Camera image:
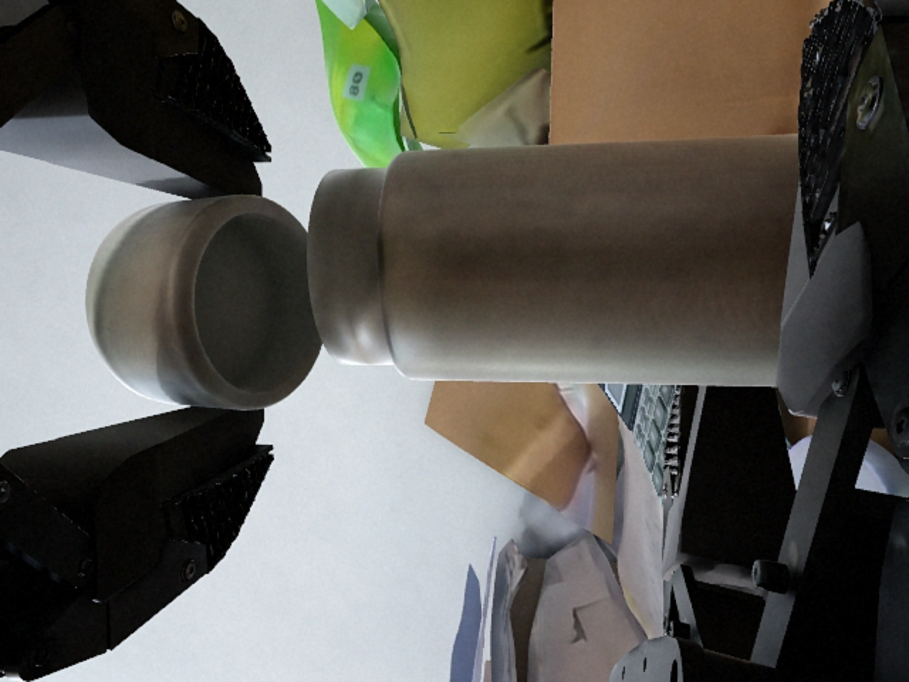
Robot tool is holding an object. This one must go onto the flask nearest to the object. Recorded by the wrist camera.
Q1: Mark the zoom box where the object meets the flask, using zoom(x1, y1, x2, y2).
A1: zoom(80, 110, 500, 530)
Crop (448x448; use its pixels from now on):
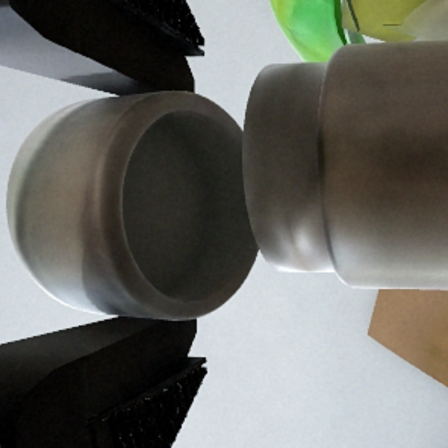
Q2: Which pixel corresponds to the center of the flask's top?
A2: (281, 169)
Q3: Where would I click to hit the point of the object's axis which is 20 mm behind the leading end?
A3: (145, 206)
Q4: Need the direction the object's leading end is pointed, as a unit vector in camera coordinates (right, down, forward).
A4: [0.92, 0.03, -0.38]
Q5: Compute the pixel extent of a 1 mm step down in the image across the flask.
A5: 3.8
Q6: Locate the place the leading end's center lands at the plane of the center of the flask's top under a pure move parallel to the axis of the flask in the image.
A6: (282, 205)
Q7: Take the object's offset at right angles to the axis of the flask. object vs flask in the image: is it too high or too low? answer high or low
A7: low
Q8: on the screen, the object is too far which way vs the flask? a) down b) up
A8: a
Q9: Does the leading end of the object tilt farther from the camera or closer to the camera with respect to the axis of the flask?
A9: Closer
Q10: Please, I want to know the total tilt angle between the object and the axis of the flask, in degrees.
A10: 14
